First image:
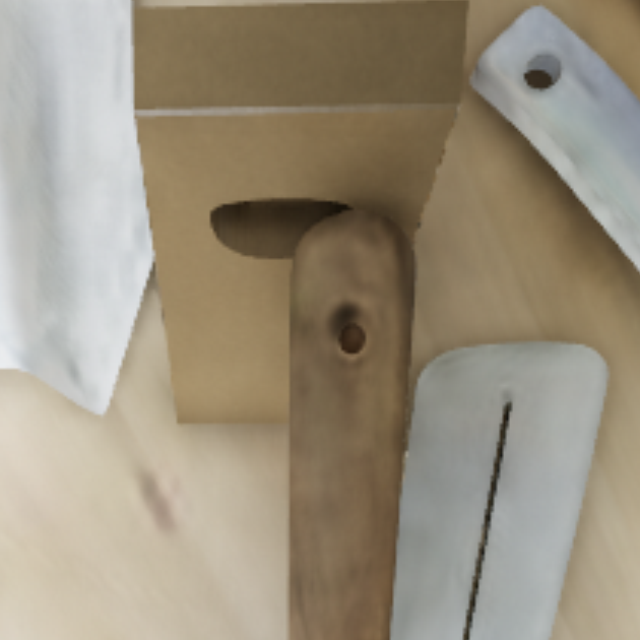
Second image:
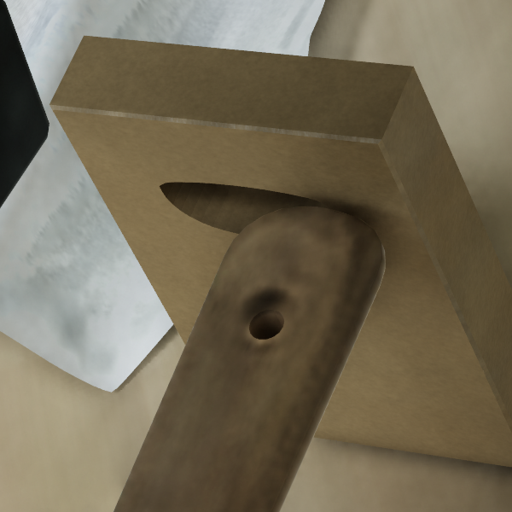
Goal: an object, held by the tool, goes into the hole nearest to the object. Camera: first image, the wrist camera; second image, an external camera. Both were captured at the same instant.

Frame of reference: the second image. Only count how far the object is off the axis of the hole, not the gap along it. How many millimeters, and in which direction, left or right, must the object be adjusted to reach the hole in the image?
12.6 mm, left
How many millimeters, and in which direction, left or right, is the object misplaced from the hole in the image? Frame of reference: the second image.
12.6 mm, right
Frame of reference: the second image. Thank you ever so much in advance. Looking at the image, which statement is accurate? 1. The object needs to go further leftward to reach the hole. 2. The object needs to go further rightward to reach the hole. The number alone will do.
1
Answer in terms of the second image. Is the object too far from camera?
No
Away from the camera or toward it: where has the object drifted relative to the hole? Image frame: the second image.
Toward it
